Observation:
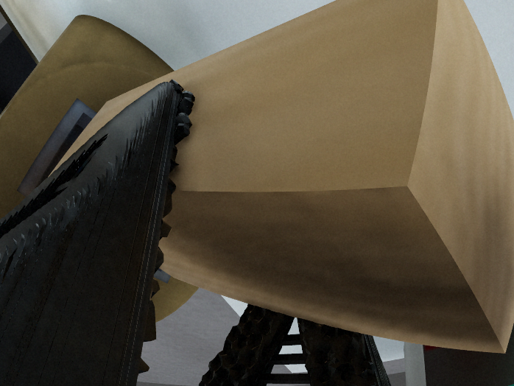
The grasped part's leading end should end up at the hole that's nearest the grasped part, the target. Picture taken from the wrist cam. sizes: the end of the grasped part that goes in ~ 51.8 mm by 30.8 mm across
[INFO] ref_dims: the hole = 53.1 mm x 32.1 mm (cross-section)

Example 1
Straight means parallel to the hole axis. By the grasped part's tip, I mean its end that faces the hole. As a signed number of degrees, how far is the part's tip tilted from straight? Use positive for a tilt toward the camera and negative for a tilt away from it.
-4°
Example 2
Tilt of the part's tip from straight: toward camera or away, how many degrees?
Away, 4°
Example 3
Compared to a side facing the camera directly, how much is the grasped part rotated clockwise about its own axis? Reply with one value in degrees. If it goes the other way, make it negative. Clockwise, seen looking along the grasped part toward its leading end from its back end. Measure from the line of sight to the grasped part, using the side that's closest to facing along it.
+32
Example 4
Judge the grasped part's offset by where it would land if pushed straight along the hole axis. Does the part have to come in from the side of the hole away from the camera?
No
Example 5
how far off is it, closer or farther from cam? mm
closer, 2 mm
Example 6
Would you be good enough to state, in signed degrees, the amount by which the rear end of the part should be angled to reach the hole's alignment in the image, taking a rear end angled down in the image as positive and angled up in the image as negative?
-5°
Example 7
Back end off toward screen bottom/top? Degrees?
Toward screen bottom, 5°
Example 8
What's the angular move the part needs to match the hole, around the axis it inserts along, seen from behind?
4 degrees counterclockwise
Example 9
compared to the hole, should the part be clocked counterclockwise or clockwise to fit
counterclockwise
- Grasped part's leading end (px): (140, 194)
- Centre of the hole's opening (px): (122, 195)
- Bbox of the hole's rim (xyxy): [31, 111, 195, 272]
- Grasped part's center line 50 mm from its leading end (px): (254, 200)
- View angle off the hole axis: 28 degrees
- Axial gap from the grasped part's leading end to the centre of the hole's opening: 15 mm
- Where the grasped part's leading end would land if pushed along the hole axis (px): (117, 196)
